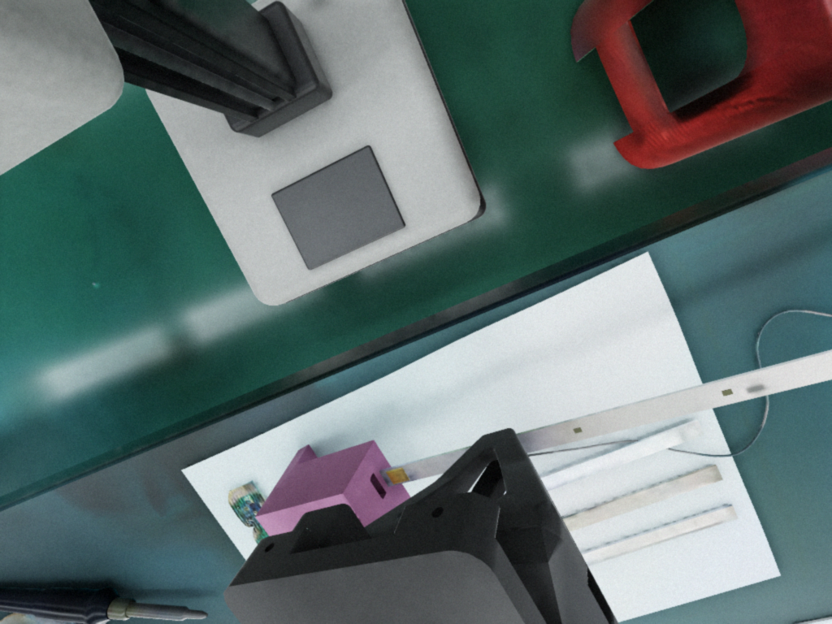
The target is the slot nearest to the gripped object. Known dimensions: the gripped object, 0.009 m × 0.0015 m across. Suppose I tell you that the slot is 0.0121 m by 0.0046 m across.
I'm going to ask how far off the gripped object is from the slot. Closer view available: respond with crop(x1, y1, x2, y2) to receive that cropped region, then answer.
crop(310, 420, 410, 520)
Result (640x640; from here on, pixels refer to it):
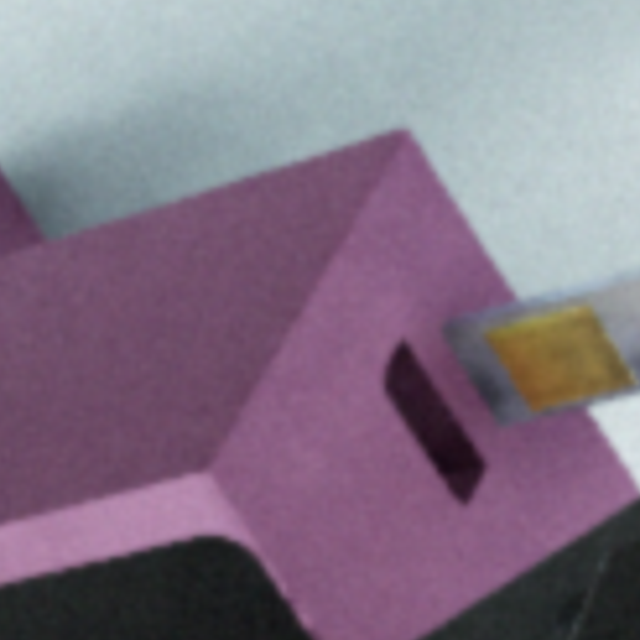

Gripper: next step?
Shift the gripped object 2.7 mm down in the image and 5.4 mm toward the camera. Then guide it straight in.

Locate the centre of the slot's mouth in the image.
[433, 424]

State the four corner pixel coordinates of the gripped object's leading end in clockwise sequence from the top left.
[446, 319], [506, 415], [500, 427], [440, 331]

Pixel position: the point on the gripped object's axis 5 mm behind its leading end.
[527, 359]

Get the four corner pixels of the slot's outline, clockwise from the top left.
[402, 337], [487, 465], [464, 512], [378, 382]

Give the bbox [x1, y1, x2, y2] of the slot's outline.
[378, 337, 487, 512]

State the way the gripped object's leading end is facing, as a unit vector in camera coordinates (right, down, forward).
[-0.82, 0.37, 0.44]

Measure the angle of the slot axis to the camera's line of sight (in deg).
53 degrees

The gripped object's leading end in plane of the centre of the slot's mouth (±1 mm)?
yes

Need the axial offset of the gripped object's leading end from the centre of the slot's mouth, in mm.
0.5 mm

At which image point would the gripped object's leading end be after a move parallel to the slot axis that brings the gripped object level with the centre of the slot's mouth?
[468, 374]

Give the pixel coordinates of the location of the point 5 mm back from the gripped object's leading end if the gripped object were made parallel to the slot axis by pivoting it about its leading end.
[527, 358]
